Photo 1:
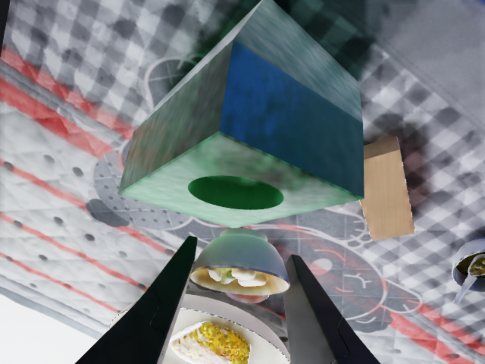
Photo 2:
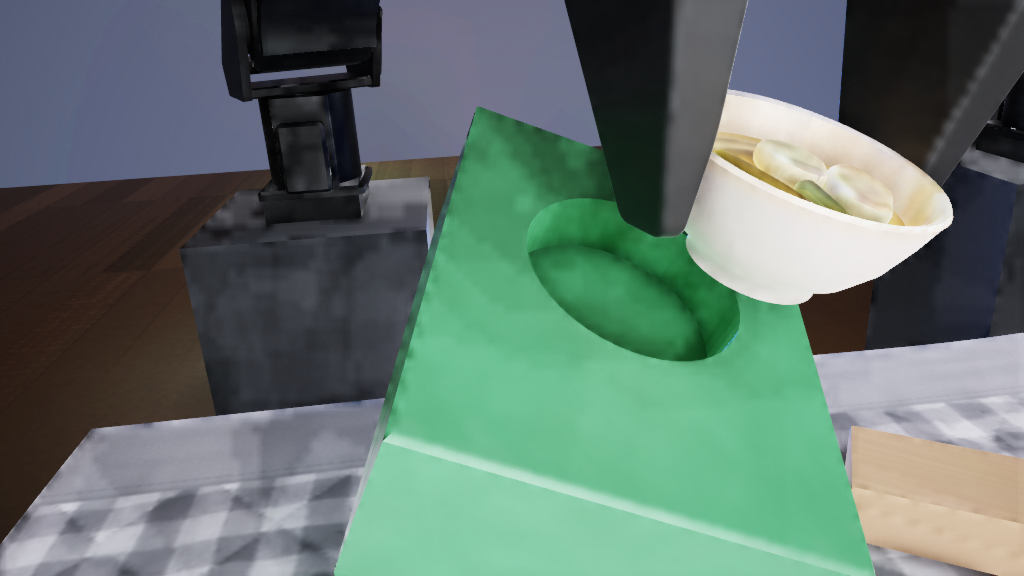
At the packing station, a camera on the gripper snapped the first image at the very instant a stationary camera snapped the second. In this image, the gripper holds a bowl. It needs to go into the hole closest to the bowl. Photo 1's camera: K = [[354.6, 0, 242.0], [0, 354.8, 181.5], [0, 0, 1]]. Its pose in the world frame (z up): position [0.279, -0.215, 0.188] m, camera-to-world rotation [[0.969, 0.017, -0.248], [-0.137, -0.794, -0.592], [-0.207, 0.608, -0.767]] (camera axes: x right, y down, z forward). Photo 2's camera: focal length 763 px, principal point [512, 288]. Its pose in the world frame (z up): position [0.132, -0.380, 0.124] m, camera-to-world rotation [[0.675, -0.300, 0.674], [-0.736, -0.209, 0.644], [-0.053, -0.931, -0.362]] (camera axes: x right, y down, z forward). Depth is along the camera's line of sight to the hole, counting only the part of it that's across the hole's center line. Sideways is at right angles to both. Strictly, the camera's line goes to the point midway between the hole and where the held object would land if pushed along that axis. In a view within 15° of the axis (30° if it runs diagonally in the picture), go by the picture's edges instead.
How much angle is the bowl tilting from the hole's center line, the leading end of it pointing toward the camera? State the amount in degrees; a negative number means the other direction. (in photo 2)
5
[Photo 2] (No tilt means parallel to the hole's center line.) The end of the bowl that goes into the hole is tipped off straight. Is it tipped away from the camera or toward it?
toward
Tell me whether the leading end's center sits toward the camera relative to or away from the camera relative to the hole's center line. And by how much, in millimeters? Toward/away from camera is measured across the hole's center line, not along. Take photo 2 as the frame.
2 mm toward
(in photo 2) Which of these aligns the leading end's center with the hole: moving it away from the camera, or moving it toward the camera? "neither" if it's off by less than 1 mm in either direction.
away
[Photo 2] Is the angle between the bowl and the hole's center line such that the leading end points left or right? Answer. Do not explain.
right
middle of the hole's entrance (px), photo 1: [235, 194]
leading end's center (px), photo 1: [243, 237]
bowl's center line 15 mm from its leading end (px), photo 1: [240, 270]
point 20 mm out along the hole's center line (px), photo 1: [229, 241]
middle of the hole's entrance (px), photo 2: [635, 272]
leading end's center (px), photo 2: [749, 263]
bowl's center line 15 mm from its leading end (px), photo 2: [792, 181]
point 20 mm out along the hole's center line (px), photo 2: [688, 183]
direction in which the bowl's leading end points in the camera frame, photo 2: [-0.26, 0.80, 0.55]
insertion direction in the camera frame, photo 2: [-0.32, 0.70, 0.64]
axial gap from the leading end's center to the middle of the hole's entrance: 15 mm
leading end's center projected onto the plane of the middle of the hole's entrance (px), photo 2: [704, 325]
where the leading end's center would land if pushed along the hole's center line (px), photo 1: [247, 206]
